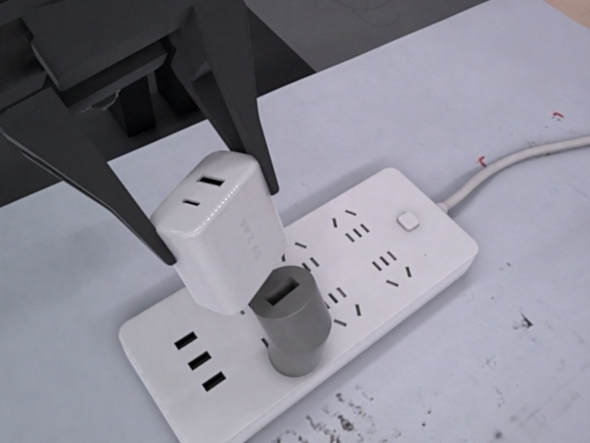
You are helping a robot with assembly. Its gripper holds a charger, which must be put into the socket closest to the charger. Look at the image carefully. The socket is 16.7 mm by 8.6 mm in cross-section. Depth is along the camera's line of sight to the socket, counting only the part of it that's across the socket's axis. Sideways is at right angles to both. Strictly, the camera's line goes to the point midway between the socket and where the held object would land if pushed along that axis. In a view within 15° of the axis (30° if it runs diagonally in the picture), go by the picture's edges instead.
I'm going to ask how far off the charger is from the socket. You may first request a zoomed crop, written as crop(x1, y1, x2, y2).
crop(160, 200, 320, 360)
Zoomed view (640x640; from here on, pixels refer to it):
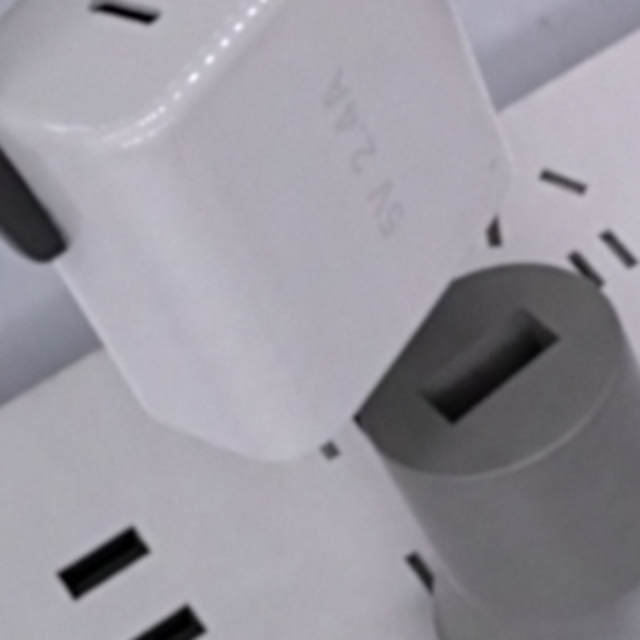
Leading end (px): (374, 367)
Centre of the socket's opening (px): (487, 364)
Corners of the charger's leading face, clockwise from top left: (390, 316), (424, 328), (359, 420), (323, 407)
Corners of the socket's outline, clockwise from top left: (413, 390), (521, 305), (562, 338), (452, 426)
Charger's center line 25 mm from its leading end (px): (307, 230)
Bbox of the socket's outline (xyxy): [413, 305, 562, 426]
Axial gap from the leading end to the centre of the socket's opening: 4.6 mm
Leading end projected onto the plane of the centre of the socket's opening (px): (388, 392)
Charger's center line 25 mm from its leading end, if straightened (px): (294, 224)
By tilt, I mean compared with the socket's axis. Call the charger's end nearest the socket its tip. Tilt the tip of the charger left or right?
Right
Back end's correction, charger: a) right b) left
b
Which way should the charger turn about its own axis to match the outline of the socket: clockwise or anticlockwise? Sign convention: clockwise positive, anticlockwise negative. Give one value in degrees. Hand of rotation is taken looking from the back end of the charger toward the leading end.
21
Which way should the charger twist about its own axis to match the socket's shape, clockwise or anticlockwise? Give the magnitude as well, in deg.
21° clockwise
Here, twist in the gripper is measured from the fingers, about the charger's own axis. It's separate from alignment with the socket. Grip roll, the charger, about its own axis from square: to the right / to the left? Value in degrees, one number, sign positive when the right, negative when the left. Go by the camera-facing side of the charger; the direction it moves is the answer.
22
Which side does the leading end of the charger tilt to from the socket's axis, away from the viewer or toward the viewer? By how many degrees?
4° away
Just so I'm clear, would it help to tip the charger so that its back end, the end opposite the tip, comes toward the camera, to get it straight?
No
